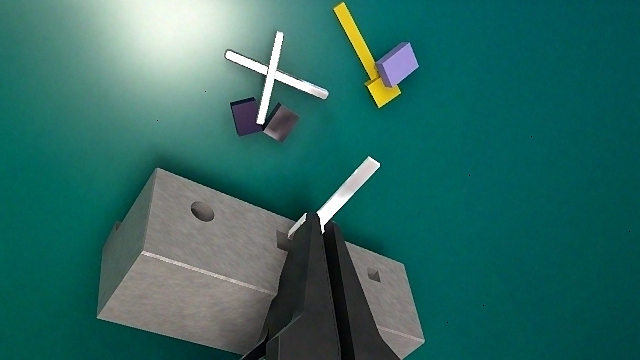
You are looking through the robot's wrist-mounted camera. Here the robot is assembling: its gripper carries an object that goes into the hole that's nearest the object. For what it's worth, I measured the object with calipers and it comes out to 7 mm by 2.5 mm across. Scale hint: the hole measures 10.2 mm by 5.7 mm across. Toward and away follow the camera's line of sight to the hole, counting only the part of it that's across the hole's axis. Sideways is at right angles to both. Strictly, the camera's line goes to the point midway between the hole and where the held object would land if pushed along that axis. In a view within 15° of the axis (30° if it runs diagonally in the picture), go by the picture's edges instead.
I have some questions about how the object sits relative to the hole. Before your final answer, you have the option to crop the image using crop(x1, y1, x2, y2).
crop(210, 130, 360, 280)
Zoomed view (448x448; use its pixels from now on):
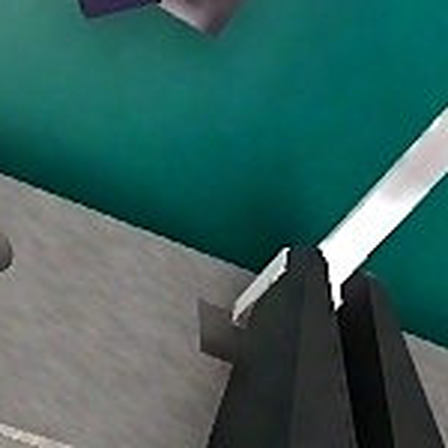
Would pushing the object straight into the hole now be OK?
No. Twist the object 12° anticlockwise, as seen from its rear end. Then slide it straight in.
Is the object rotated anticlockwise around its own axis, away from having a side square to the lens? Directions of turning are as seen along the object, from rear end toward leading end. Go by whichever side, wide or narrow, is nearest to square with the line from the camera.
yes
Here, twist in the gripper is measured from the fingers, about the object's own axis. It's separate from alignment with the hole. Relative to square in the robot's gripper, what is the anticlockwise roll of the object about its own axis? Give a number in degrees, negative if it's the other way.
-13
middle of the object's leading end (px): (270, 332)
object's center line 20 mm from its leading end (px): (422, 171)
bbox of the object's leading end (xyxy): [232, 301, 308, 364]
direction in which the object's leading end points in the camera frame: [-0.57, 0.64, 0.51]
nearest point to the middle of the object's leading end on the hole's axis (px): (266, 331)
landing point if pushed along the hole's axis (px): (258, 346)
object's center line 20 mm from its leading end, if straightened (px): (420, 169)
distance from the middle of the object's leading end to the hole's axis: 0.4 mm
